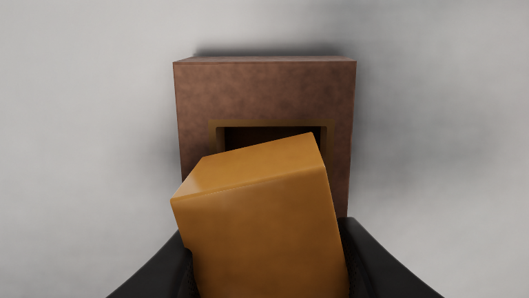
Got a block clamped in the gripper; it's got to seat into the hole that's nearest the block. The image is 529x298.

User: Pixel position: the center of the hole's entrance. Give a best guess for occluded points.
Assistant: [271, 178]

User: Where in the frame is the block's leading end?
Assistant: [269, 196]

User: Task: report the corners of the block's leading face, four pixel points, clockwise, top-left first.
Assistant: [200, 156], [312, 131], [334, 235], [229, 255]

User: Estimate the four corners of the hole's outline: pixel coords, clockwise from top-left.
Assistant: [215, 126], [327, 126], [323, 227], [220, 225]

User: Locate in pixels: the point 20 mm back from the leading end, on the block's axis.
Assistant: [266, 220]

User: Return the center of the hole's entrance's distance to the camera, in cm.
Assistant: 14.4 cm

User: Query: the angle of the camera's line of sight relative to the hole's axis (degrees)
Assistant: 22 degrees

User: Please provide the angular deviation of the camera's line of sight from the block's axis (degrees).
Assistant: 22 degrees

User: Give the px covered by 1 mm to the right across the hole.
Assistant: 2.6

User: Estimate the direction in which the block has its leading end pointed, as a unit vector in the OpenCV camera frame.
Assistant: [0.05, -0.25, 0.97]

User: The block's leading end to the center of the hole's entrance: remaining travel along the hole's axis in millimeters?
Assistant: 9.4 mm

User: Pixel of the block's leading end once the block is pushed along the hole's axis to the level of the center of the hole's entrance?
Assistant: [269, 186]

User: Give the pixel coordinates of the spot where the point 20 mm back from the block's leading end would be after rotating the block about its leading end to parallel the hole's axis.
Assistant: [267, 223]

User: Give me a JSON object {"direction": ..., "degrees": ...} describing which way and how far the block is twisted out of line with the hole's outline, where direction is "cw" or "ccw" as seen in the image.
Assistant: {"direction": "ccw", "degrees": 13}

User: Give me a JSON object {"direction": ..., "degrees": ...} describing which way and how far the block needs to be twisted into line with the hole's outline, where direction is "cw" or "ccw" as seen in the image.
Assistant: {"direction": "cw", "degrees": 13}

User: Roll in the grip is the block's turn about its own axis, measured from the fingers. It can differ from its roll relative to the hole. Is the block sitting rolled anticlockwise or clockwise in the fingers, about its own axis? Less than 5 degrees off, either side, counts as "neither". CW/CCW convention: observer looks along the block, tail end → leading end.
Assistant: Anticlockwise

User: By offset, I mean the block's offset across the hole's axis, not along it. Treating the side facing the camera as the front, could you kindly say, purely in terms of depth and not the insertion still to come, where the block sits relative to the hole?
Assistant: Behind it

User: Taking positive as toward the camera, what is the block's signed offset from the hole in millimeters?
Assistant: -3.3 mm

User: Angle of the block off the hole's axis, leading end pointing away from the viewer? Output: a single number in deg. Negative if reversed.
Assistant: +3

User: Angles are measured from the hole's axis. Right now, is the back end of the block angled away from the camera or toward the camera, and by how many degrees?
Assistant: Toward the camera, 3 degrees
